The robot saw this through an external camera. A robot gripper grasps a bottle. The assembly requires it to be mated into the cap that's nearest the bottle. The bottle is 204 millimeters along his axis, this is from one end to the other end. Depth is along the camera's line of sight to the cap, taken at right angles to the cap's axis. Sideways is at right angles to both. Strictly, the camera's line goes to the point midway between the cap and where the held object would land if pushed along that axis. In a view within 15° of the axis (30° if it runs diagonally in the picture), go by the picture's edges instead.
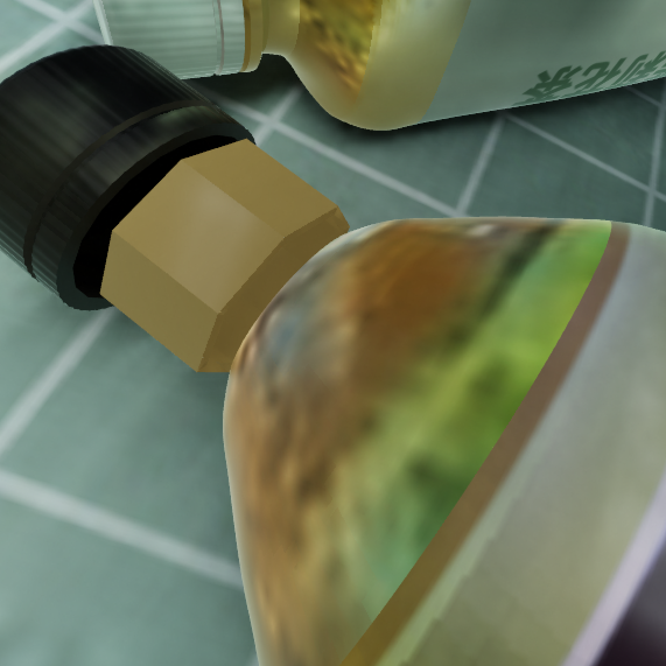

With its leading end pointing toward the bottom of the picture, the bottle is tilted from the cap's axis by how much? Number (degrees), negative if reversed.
0
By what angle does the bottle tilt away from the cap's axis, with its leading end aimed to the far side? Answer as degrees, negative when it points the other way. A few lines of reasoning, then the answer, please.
If it were straight, the bottle would be seen about 67° from end-on
It's seen about 63° from end-on
Its tail end leans 67 - 63 = 4° to the near side, so its leading end points to the far side
=> +4
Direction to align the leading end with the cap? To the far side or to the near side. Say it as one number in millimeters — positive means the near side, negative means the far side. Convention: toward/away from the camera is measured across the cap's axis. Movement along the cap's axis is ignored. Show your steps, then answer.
Leading end at (194, 223), cap at (171, 217)
Gap along the axis ≈ 4.8 mm
Pushed straight in, it lands at (164, 200)
Its miss has a component of 16.5 px to the near side
Scale that way ≈ 3.64 px/mm
Offset = 16.5 / 3.64 = 4.5 mm
=> -4.5
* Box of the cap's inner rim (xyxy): [74, 135, 246, 297]
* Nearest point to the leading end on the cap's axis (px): (198, 238)
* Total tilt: 4 deg
